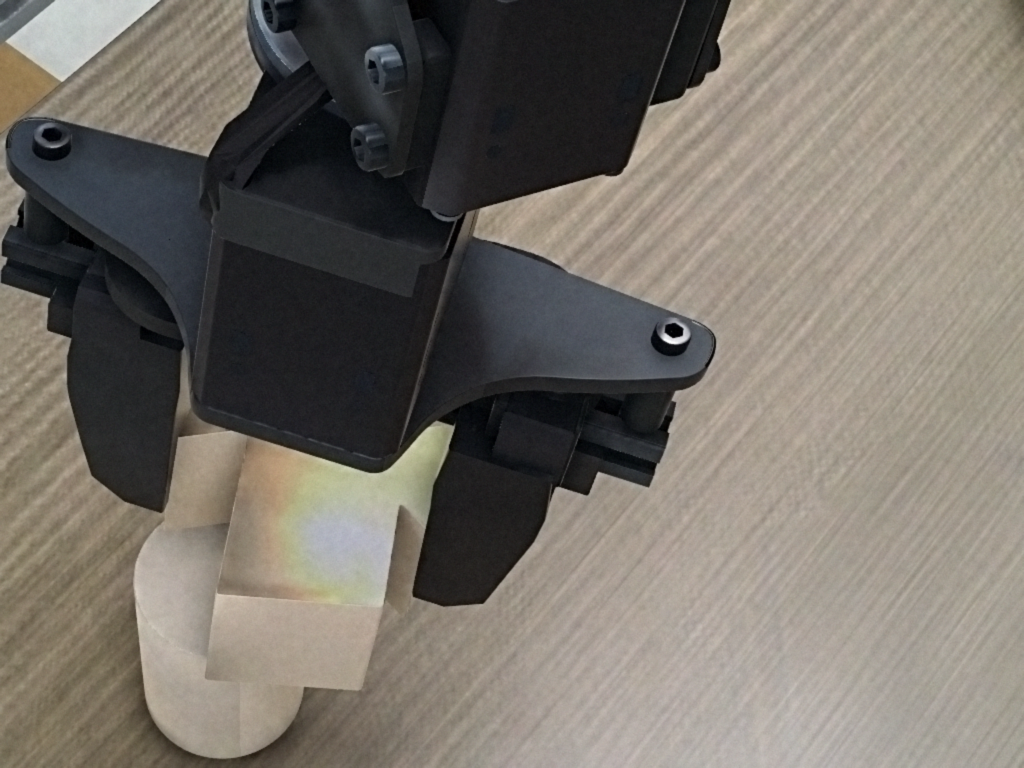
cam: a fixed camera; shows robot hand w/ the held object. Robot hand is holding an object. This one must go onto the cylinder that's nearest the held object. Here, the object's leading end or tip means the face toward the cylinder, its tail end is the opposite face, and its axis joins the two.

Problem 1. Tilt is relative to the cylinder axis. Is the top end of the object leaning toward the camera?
No
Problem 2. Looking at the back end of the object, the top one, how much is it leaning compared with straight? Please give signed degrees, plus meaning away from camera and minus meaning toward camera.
+2.5°
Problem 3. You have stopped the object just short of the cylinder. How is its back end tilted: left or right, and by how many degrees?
Right, 4.1°
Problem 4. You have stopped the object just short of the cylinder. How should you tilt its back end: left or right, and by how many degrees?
Left, 4.1°
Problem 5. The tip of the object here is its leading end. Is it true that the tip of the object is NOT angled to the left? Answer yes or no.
no
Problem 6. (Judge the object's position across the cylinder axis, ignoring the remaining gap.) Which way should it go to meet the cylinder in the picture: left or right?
Left
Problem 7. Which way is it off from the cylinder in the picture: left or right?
Right
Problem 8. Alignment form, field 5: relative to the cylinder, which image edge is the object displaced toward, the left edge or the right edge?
Right edge
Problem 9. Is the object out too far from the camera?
Yes
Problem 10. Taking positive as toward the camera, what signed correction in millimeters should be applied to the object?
+5.7 mm
